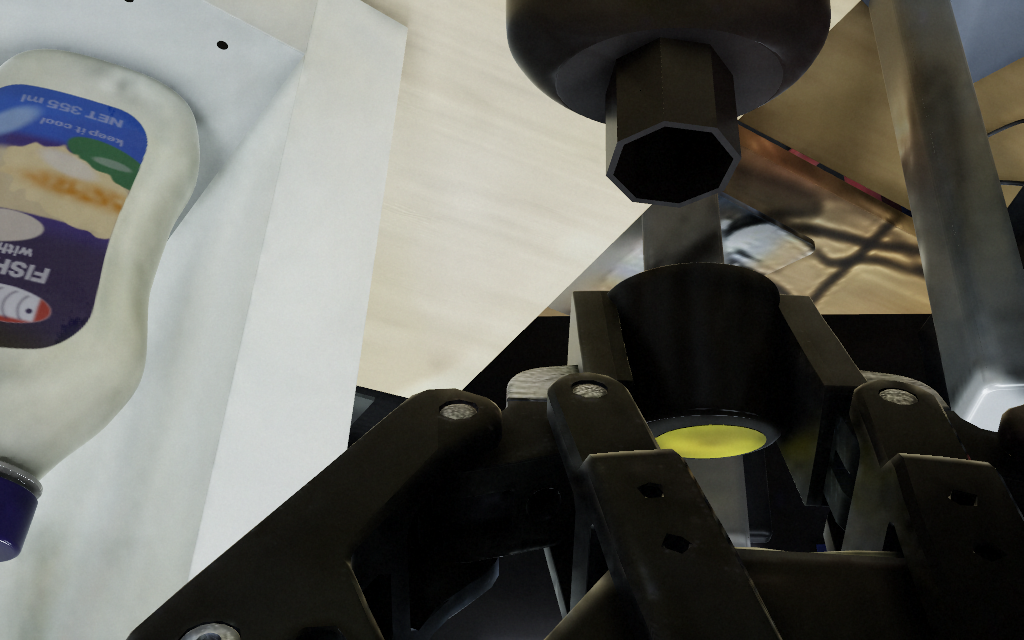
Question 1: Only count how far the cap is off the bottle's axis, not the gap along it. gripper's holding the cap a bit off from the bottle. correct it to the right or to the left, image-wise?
to the left
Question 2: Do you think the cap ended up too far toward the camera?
No
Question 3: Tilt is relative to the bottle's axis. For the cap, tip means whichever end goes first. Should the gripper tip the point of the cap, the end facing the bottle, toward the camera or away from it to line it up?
Away from it
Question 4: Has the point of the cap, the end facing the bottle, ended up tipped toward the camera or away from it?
Toward the camera
